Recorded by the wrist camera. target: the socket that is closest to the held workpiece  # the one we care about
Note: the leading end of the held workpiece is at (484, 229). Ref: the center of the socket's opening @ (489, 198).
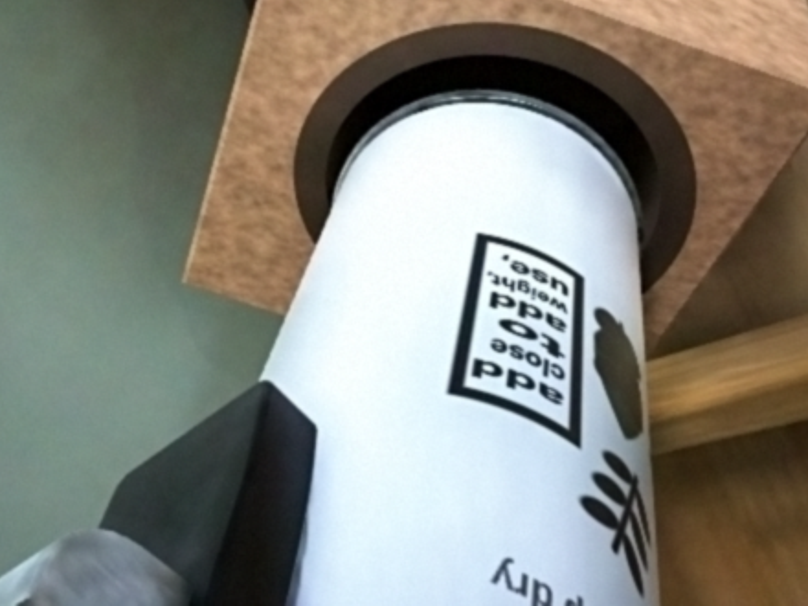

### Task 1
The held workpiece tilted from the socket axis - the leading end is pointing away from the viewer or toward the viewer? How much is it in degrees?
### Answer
away, 7.7 degrees
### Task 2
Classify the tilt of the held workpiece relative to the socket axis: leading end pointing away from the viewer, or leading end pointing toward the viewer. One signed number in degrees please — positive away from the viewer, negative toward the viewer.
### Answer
7.7
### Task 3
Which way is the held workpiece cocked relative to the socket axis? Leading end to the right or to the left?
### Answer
right
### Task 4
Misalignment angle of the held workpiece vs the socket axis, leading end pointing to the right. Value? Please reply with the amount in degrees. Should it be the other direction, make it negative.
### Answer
2.1
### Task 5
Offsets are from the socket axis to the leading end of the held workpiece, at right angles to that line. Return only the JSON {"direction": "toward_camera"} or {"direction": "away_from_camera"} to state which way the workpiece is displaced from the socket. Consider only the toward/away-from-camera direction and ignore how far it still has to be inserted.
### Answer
{"direction": "away_from_camera"}
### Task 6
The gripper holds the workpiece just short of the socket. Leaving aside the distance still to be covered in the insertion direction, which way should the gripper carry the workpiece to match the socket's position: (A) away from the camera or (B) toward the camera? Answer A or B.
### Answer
B
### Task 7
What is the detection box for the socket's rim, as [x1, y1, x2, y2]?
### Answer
[325, 55, 660, 317]
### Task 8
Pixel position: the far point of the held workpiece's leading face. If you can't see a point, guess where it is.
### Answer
(471, 349)
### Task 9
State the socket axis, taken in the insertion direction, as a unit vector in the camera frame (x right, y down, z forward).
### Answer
[0.15, -0.60, 0.79]
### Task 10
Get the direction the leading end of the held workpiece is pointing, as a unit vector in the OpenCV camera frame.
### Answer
[0.18, -0.48, 0.86]
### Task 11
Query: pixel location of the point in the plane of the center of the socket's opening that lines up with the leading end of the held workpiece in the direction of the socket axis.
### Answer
(487, 202)
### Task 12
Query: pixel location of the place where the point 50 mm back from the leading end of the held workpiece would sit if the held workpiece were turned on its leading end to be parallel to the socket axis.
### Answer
(458, 479)
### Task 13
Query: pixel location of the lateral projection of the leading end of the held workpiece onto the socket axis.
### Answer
(486, 225)
